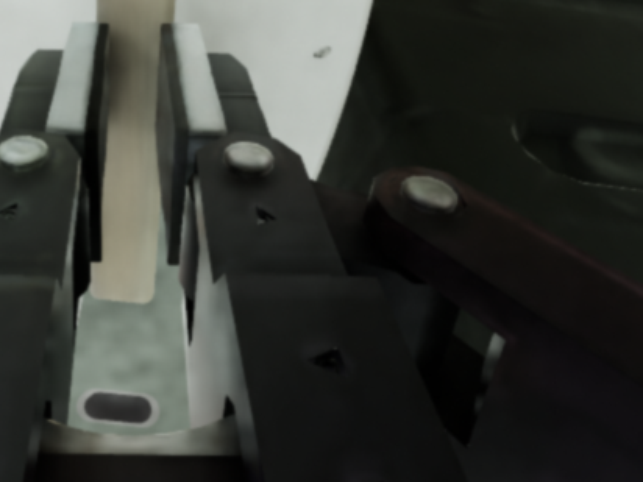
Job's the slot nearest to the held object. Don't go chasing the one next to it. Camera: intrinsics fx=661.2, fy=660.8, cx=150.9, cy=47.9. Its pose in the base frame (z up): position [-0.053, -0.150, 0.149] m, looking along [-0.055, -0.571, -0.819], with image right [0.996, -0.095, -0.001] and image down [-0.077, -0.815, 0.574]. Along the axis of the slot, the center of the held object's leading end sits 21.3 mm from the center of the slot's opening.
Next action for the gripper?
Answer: Tilt the held object's rear end 5° toward the camera, pivoting on its leading end. Shift the held object 14 mm toward the camera. Then push it straight in.
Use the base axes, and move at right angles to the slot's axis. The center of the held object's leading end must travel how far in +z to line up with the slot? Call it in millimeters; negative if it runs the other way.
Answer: 14
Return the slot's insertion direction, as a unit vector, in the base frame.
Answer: [-0.13, -0.99, 0.00]
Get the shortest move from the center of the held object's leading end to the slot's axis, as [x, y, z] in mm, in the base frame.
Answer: [0.0, 0.0, 13.5]
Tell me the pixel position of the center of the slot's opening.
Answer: (118, 407)
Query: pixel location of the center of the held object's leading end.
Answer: (121, 295)
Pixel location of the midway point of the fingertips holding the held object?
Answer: (132, 71)
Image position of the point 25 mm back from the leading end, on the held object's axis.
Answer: (125, 211)
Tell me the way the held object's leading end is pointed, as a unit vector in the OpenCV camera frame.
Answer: [-0.05, 0.87, 0.50]
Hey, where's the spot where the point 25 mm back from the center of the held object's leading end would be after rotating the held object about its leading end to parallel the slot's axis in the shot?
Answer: (122, 219)
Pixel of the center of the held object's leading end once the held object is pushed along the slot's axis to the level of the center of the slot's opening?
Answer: (120, 349)
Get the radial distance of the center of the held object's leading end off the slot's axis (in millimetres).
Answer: 14
